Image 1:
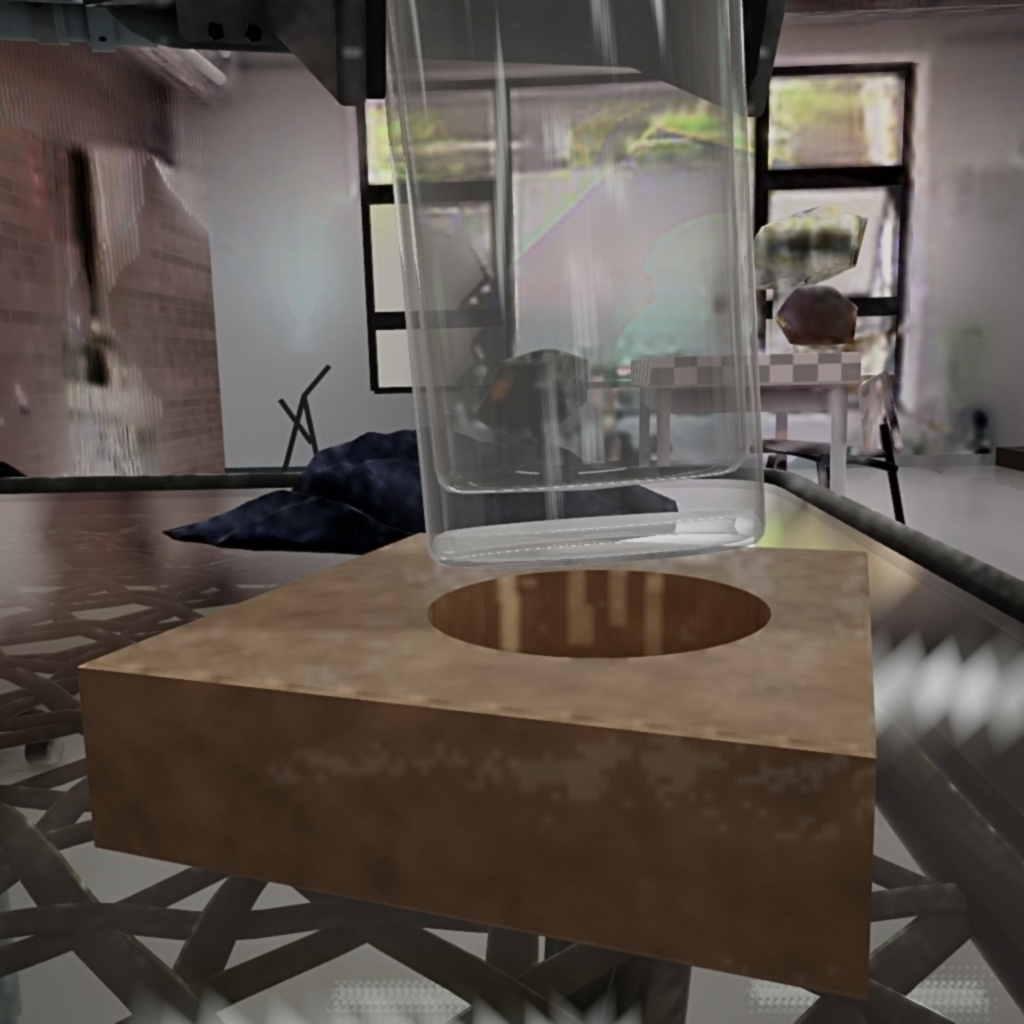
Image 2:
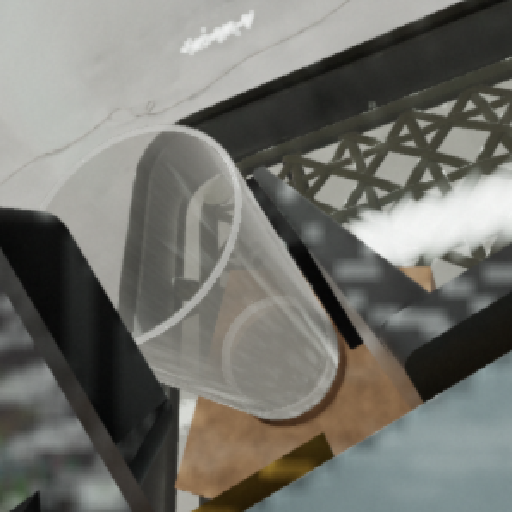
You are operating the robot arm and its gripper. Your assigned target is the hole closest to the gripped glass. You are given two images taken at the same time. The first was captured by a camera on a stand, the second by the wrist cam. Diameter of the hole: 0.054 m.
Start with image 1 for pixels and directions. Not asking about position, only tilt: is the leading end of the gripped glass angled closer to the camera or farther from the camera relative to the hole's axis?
closer
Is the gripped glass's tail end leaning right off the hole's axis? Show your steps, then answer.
Leading end at (595,552)
50 mm back along its center line: (572,237)
If it were straight, that would be at (591,226)
The difference has a component of 19.5 px left
At about 6.51 px/mm, that's 19.5 / 6.51 = 3.0 mm
Its tail end leans asin(3.0 / 50) = 3° that way, so its leading end points right
Final answer: no
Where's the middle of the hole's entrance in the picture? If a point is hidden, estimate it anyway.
(596,606)
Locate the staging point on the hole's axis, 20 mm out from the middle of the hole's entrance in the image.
(594,482)
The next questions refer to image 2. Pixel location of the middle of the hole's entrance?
(286,362)
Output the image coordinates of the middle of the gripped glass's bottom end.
(279,354)
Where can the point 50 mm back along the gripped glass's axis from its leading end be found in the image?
(237,319)
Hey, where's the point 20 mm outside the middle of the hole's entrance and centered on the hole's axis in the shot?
(269,345)
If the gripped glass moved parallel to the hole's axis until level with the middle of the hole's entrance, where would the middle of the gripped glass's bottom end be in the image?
(286,361)
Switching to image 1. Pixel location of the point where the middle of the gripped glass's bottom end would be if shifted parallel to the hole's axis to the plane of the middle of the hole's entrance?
(595,606)
